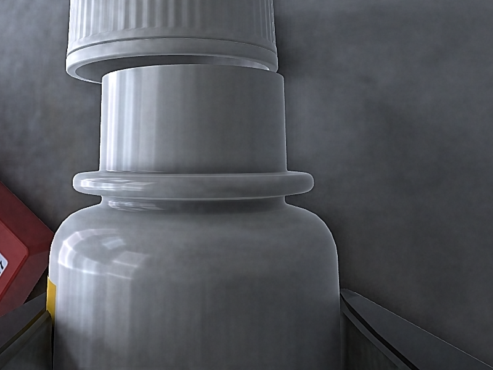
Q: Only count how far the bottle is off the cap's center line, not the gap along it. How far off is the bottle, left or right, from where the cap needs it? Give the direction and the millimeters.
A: 3 mm right
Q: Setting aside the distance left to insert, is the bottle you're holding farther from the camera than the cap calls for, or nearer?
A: Nearer
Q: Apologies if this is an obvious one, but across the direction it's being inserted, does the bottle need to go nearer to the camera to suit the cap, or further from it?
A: further
